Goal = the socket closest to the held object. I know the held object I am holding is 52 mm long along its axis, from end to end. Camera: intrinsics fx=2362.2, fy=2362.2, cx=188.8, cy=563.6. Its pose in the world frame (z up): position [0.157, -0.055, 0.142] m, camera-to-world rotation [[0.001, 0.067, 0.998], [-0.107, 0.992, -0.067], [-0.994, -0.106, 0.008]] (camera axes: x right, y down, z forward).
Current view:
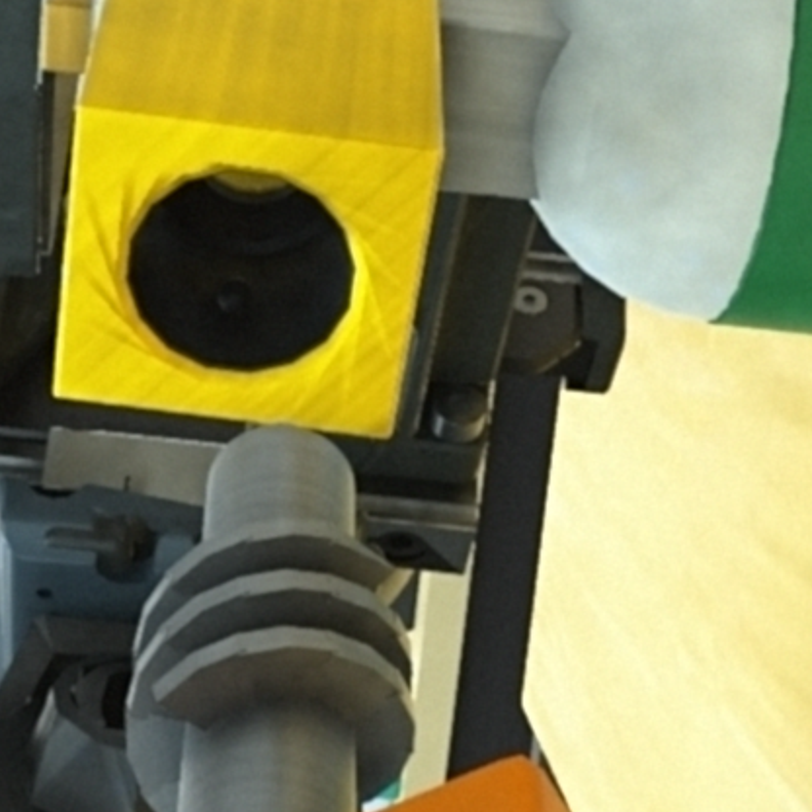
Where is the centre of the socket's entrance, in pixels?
[238, 278]
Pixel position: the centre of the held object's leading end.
[282, 441]
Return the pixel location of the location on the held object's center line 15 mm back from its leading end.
[275, 616]
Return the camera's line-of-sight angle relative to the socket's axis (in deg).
30
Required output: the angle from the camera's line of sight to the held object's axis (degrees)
31
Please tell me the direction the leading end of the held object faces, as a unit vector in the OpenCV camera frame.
[0.06, -0.56, 0.83]
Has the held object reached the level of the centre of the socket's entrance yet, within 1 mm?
No
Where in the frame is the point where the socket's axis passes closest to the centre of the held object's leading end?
[222, 467]
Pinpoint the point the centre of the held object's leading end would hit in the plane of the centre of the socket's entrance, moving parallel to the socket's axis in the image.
[291, 253]
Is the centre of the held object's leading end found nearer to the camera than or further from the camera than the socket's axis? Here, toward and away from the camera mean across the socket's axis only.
Nearer
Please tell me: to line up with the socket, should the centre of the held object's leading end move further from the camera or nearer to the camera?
Further
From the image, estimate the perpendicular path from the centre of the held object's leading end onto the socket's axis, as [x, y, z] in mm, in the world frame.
[1.2, 1.5, 2.8]
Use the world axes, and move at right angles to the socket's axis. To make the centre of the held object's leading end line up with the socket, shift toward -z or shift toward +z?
+z
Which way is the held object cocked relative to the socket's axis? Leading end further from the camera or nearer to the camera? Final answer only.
Further
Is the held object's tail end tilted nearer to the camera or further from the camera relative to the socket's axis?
Nearer
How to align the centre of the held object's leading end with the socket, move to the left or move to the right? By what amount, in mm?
3 mm left
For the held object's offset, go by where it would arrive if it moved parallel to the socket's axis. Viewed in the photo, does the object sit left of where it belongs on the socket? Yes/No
No
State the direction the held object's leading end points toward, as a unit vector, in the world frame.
[0.79, -0.62, 0.01]
